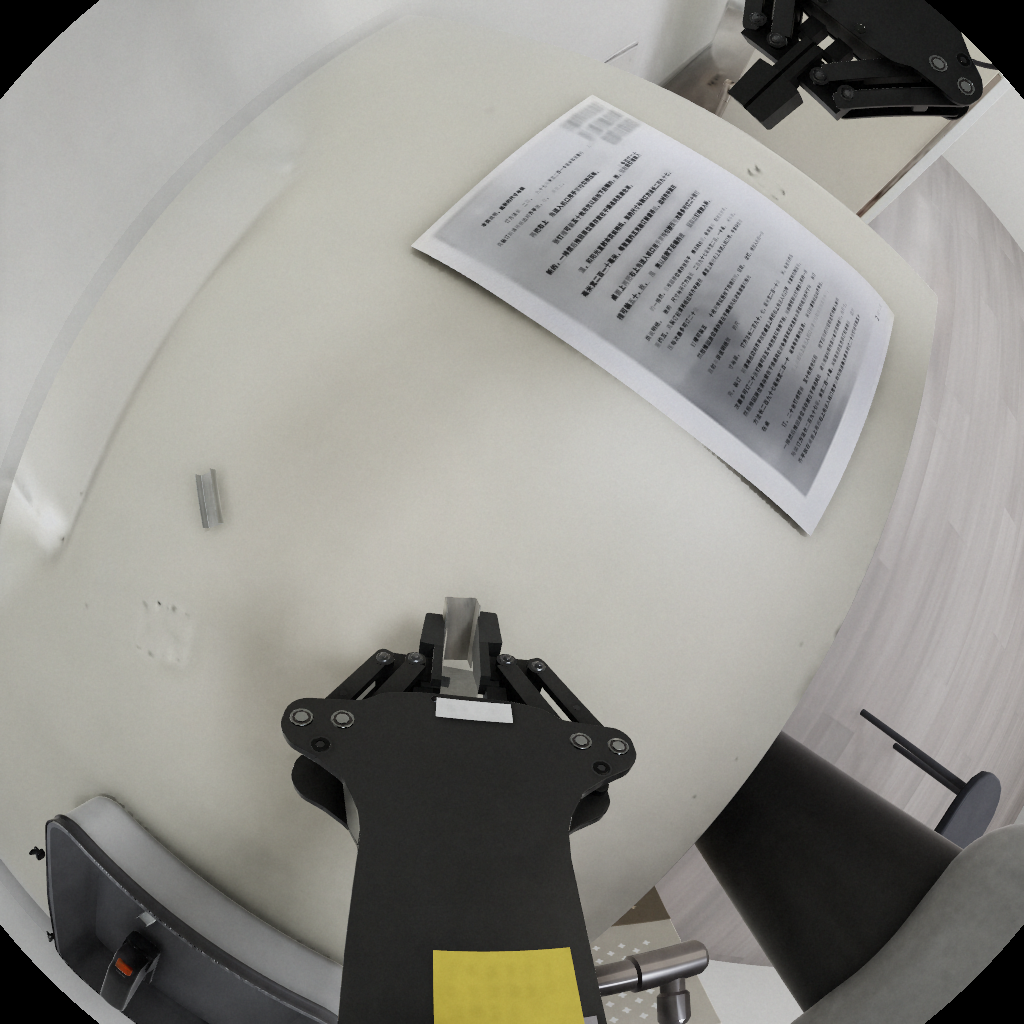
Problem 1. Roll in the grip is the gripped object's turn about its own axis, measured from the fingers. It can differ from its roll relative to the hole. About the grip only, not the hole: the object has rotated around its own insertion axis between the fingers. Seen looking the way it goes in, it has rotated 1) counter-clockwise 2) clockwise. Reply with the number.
1
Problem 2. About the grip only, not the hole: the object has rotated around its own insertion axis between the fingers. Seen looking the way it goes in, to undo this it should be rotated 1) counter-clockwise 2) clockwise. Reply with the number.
2
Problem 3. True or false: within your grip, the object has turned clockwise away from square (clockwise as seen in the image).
False
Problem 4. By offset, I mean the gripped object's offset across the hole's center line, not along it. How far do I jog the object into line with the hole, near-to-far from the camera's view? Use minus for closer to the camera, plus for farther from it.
+1.2 mm
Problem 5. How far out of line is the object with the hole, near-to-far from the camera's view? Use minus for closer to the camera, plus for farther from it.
-1.2 mm
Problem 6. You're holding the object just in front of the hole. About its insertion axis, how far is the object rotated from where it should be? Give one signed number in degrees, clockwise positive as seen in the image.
-19°
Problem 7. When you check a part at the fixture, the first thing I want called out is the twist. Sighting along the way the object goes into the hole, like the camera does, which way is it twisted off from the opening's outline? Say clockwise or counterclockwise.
counterclockwise
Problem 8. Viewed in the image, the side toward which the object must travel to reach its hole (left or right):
Left
